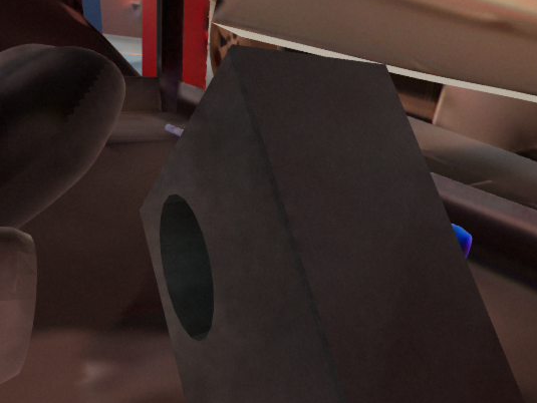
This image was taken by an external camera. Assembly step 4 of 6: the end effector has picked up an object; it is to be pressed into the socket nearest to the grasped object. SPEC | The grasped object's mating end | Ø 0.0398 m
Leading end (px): (20, 303)
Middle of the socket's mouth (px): (183, 266)
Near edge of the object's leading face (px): (36, 301)
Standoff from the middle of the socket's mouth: 34 mm
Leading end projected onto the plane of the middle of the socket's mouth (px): (160, 271)
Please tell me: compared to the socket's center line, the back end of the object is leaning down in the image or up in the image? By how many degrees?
11° up
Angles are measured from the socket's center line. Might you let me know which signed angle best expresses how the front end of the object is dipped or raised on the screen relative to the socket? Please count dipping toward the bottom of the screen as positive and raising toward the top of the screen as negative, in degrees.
+11°
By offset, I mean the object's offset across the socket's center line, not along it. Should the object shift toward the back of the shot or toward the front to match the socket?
Toward the front
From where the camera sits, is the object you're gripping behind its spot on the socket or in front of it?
Behind
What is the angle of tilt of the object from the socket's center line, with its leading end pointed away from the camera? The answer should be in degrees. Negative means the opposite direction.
7
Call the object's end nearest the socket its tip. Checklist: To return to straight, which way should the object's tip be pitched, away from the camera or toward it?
The tip should be pitched 7° toward the camera.
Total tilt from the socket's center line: 13°
